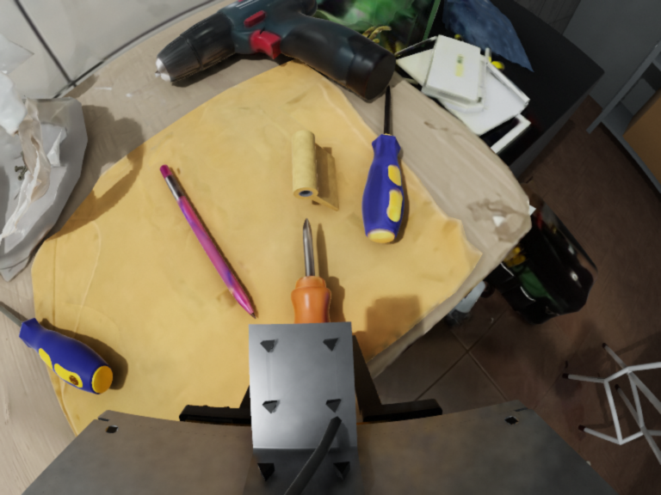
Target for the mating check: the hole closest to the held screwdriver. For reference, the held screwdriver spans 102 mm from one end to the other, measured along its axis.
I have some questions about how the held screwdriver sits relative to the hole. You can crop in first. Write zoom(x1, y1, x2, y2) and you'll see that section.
zoom(230, 160, 330, 260)
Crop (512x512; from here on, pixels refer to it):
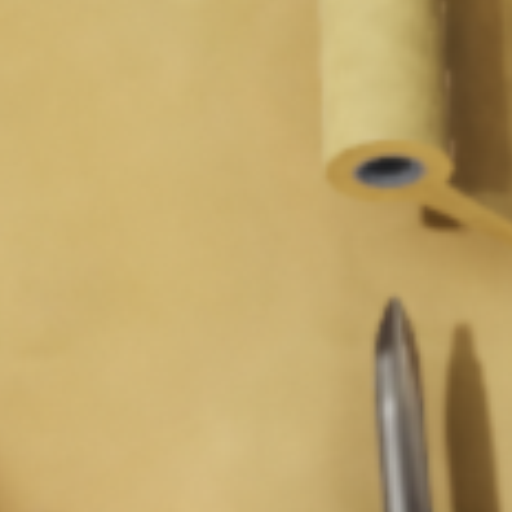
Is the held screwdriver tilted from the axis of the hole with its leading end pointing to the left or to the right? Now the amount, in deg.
right, 0.5 degrees
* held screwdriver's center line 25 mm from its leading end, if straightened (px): (404,489)
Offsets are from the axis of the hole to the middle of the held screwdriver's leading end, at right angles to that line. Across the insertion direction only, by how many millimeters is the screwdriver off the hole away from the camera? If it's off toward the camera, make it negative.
+8.9 mm
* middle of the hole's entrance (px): (389,171)
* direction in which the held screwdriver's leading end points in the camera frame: [-0.06, -0.94, 0.35]
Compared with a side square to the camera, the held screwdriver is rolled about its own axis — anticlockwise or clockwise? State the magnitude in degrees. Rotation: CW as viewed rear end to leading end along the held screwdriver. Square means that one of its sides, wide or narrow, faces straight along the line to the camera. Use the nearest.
Unclear from this view: somewhere between 10.0 degrees clockwise and 32.0 degrees anticlockwise. I'd look again from closer, or from another side.
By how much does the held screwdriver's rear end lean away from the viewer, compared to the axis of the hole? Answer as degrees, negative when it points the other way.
-0.4
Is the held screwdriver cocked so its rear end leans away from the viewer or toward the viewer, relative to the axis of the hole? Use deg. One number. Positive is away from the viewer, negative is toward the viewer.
-0.4
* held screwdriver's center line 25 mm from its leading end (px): (402,489)
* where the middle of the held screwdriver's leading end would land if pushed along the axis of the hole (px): (390,206)
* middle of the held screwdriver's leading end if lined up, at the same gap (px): (393,265)
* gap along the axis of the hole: 12.7 mm
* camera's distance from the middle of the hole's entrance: 20.4 cm
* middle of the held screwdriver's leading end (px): (394,297)
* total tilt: 0.6 degrees
